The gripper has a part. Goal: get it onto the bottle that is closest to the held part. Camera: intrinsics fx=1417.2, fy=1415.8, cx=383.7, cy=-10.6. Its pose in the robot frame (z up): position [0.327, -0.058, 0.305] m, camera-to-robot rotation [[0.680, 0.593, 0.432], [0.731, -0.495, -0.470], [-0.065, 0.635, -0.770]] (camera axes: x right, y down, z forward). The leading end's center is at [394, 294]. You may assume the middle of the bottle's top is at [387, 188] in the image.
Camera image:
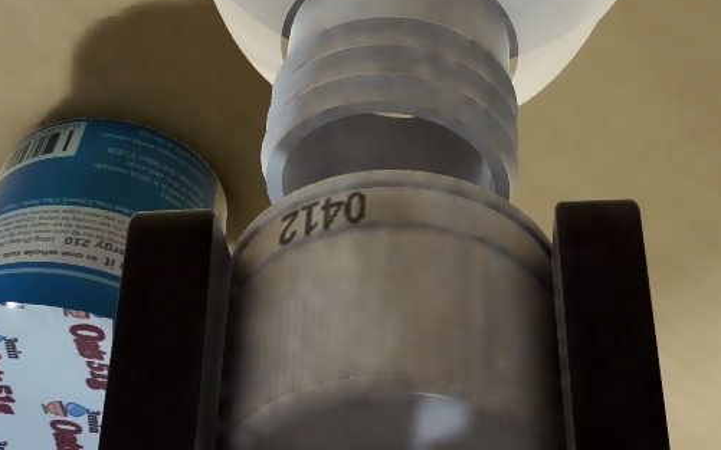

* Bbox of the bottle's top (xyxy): [266, 100, 510, 268]
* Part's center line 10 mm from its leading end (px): [393, 378]
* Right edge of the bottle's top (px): [511, 199]
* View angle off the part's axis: 47 degrees
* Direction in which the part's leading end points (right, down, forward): [0.02, -0.57, 0.82]

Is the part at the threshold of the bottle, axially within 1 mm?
No
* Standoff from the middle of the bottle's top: 13 mm
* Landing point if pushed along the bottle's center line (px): [402, 190]

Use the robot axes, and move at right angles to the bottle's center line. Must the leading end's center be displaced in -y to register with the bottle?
Yes

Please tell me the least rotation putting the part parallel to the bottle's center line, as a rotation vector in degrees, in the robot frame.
[5, 2, 0]

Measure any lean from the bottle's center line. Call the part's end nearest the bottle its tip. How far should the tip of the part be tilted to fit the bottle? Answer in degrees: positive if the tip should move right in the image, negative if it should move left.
+2°

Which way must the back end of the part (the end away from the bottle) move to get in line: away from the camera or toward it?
Away from the camera

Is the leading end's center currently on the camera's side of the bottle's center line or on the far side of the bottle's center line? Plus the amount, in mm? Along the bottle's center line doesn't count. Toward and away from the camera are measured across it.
0 mm

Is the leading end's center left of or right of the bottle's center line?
Right

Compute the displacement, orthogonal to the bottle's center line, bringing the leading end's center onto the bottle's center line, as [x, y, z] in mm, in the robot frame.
[-1.1, -1.0, 0.0]
